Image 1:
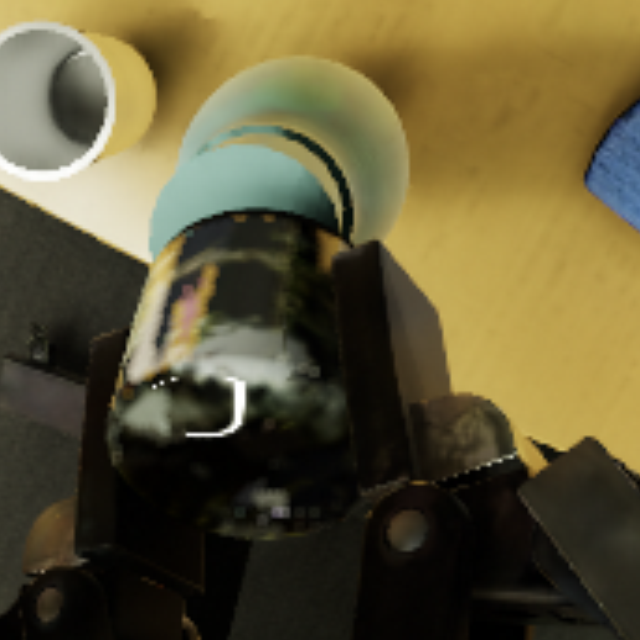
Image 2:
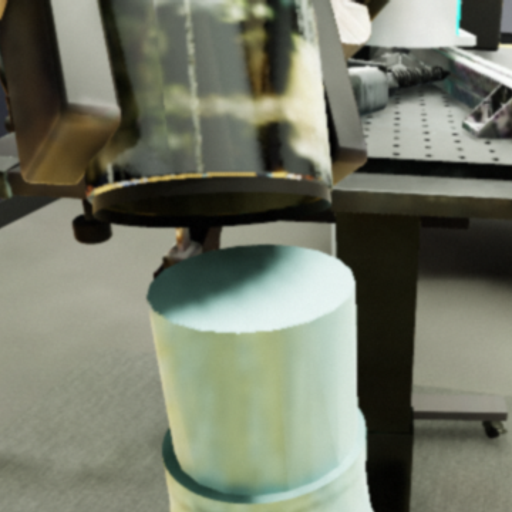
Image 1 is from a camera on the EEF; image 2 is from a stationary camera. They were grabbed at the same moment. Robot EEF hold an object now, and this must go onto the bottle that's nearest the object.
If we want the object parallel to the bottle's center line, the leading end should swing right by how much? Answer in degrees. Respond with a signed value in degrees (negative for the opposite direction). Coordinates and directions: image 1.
+1

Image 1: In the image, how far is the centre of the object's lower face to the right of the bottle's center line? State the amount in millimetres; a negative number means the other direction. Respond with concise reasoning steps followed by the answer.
Leading end at (264, 299), bottle at (244, 240)
Gap along the axis ≈ 8.8 mm
Pushed straight on, it lands at (270, 287)
Its miss has a component of 25.6 px right
Scale that way ≈ 6.04 px/mm
Offset = 25.6 / 6.04 = 4.2 mm
=> +4.2

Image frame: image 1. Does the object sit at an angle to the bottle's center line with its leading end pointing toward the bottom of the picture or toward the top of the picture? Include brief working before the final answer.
Leading end at (264, 299)
30 mm back along its center line: (250, 445)
If it were straight, that would be at (241, 352)
The difference has a component of 102.3 px toward the bottom of the picture
At about 7.14 px/mm, that's 102.3 / 7.14 = 14.3 mm
Its rear end leans asin(14.3 / 30) = 28° that way, so its leading end points toward the top of the picture
=> Up

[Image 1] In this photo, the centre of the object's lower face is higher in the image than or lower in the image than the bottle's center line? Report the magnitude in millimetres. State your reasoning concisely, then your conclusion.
Leading end at (264, 299), bottle at (244, 240)
Gap along the axis ≈ 8.8 mm
Pushed straight on, it lands at (270, 287)
Its miss has a component of 46.6 px toward the bottom of the picture
Scale that way ≈ 5.9 px/mm
Offset = 46.6 / 5.9 = 7.9 mm
=> Lower, 7.9 mm

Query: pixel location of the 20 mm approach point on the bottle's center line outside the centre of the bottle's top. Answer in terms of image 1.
(227, 263)

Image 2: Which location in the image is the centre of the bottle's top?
(254, 281)

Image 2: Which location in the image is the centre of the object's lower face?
(219, 214)

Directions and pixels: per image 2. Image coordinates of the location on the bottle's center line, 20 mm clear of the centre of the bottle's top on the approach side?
(244, 158)

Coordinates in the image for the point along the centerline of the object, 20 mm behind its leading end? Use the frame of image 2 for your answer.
(204, 91)

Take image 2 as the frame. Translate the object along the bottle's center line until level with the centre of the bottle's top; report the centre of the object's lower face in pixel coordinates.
(224, 263)
